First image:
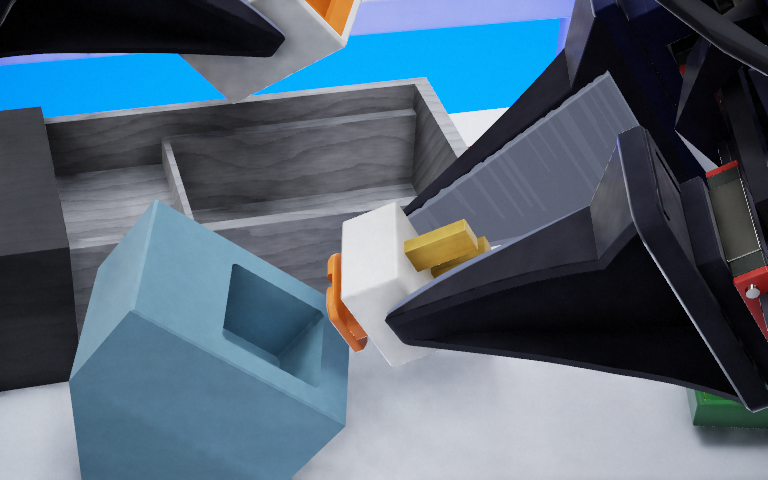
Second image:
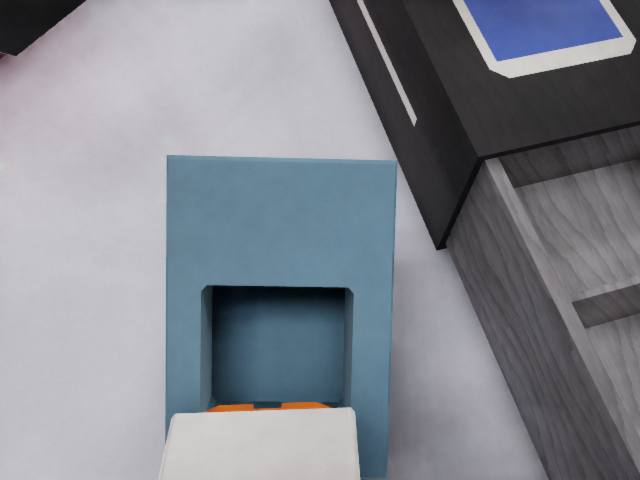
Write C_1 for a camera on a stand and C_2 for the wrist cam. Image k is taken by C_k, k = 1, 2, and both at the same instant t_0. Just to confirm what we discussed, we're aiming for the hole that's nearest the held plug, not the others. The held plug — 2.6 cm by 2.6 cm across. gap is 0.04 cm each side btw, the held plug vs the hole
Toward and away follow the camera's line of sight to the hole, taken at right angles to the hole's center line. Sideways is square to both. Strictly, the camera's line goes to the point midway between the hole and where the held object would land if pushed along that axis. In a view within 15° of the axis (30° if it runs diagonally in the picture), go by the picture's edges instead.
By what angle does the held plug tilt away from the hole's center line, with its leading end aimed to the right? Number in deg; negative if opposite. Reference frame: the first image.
-24

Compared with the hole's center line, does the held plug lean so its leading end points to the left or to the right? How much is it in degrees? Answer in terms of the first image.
24° left

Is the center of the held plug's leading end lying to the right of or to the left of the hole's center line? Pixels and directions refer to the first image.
right

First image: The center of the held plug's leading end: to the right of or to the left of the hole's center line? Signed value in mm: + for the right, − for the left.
+7.9

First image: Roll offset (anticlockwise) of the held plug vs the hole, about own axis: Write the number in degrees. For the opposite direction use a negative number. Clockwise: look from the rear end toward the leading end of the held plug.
+4

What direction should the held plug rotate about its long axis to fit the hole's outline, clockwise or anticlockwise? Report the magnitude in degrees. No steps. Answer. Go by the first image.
4° clockwise

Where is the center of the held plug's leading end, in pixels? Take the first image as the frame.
[341, 304]

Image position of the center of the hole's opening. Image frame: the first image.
[275, 324]

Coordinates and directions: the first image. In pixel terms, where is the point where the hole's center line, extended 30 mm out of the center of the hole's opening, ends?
[350, 245]

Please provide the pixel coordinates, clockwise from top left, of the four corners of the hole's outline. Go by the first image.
[232, 261], [324, 313], [319, 389], [221, 337]

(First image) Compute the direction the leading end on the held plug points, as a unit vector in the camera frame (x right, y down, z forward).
[-0.89, 0.34, 0.30]

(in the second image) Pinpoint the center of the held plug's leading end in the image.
[270, 437]

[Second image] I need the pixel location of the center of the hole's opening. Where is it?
[276, 361]

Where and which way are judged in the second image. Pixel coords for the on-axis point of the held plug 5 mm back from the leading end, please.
[269, 462]

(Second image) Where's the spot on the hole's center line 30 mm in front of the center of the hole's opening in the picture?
[272, 416]

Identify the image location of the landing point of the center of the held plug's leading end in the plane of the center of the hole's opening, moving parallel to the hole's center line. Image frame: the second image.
[273, 407]

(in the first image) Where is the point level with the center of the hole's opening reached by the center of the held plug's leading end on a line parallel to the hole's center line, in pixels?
[304, 342]
